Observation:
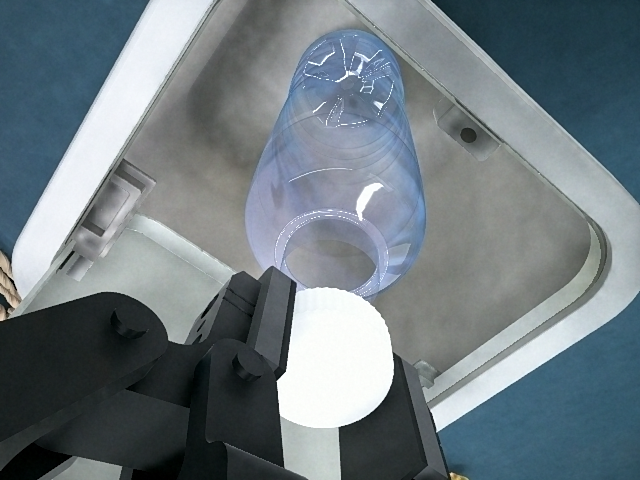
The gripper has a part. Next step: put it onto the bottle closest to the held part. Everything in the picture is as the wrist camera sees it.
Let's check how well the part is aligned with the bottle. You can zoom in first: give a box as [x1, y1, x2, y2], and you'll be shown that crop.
[190, 180, 480, 470]
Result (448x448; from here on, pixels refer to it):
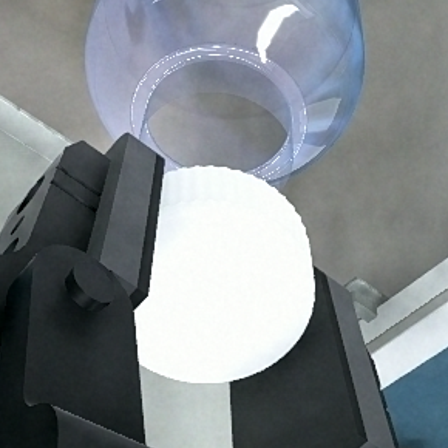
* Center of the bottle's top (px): (217, 123)
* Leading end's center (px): (206, 256)
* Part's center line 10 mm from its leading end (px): (206, 296)
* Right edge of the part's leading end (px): (308, 263)
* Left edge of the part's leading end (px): (103, 249)
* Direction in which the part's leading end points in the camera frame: [0.01, -0.38, 0.93]
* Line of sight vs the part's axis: 33°
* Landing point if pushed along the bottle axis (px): (215, 161)
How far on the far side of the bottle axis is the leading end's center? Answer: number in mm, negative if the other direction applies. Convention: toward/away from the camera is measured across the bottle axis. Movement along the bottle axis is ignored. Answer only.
8
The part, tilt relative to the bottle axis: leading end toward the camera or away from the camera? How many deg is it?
Away, 11°
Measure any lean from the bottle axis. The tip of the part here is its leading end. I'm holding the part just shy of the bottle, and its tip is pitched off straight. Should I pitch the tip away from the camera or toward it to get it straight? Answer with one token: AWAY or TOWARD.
TOWARD
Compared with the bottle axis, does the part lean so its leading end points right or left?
Left
